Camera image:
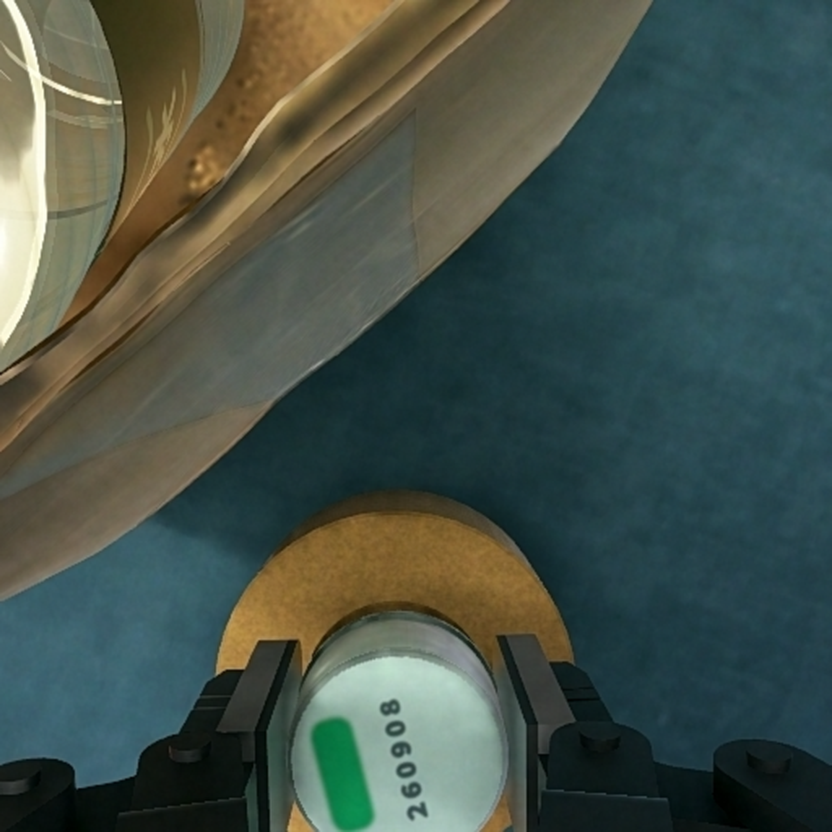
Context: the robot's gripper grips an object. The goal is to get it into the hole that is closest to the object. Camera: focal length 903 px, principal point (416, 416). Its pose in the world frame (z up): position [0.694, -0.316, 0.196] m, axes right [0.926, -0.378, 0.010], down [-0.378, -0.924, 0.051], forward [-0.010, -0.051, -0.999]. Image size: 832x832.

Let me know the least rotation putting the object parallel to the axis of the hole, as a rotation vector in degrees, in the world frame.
[1, 0, 0]
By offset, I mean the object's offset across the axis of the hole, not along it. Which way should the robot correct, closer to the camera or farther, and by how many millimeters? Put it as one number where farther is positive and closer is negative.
+7.7 mm
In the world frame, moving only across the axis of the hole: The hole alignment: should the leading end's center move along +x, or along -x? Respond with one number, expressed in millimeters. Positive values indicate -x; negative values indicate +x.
3.6
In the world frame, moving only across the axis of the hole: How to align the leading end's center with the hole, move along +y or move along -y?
-y
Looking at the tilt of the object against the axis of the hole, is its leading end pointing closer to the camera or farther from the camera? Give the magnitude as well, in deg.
farther, 1 degree
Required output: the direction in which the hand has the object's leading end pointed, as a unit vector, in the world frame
[-0.01, -0.01, -1.00]
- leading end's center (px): (398, 710)
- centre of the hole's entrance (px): (395, 691)
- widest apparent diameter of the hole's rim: 183 px
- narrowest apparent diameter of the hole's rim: 179 px
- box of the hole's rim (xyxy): [304, 601, 487, 780]
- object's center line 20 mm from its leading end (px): (397, 761)
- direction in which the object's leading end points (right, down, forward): [-0.01, -0.04, 1.00]
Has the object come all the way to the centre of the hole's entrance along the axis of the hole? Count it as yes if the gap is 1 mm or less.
no
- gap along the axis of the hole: 30.3 mm
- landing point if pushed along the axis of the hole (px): (399, 653)
